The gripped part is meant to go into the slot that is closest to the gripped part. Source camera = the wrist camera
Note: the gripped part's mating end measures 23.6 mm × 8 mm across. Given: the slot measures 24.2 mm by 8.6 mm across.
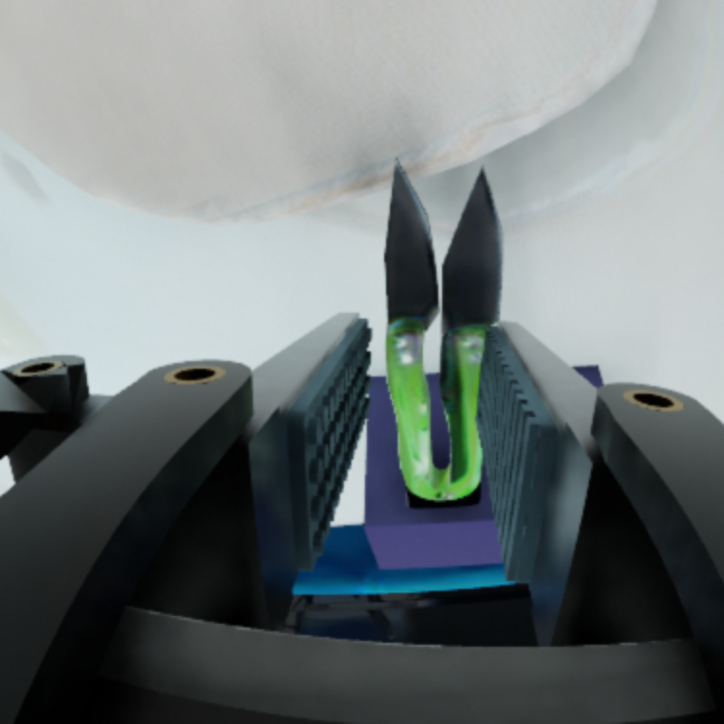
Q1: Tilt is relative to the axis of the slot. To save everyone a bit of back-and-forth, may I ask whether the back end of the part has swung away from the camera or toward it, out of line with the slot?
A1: Away
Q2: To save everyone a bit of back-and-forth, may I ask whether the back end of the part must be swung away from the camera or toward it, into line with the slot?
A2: Toward
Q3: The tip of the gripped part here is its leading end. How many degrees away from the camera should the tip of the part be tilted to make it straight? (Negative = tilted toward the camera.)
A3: 3°
